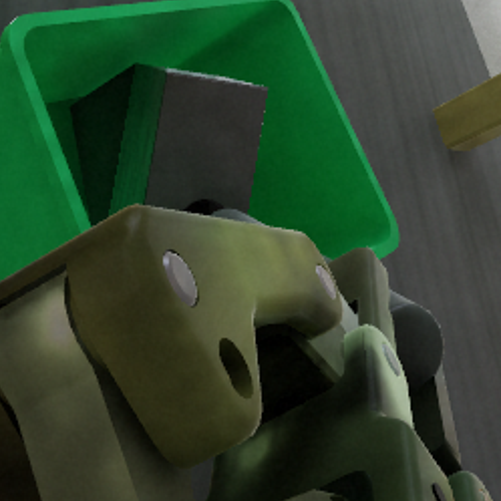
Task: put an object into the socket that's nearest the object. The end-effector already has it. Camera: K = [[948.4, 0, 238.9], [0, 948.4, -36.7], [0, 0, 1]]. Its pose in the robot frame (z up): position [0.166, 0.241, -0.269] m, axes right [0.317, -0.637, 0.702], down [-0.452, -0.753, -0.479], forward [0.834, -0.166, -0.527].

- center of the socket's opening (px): [204, 227]
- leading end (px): [224, 236]
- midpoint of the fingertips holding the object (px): [355, 316]
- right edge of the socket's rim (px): [231, 225]
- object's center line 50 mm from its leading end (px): [291, 278]
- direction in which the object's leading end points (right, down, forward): [-0.32, 0.08, 0.94]
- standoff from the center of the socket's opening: 26.5 mm
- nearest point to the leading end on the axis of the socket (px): [229, 248]
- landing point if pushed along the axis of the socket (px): [199, 216]
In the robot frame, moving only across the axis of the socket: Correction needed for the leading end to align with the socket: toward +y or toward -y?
-y
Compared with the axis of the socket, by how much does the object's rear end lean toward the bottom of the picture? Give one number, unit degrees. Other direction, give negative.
-2
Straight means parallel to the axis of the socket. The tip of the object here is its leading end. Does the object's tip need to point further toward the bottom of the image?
No
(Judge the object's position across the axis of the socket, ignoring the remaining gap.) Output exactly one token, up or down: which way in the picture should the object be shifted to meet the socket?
down
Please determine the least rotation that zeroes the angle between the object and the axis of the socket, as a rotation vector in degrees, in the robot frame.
[1, -2, 0]
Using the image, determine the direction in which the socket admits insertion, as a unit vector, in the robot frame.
[0.68, 0.00, -0.73]
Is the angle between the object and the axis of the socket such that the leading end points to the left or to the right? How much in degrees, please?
left, 1°
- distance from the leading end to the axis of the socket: 3.7 mm
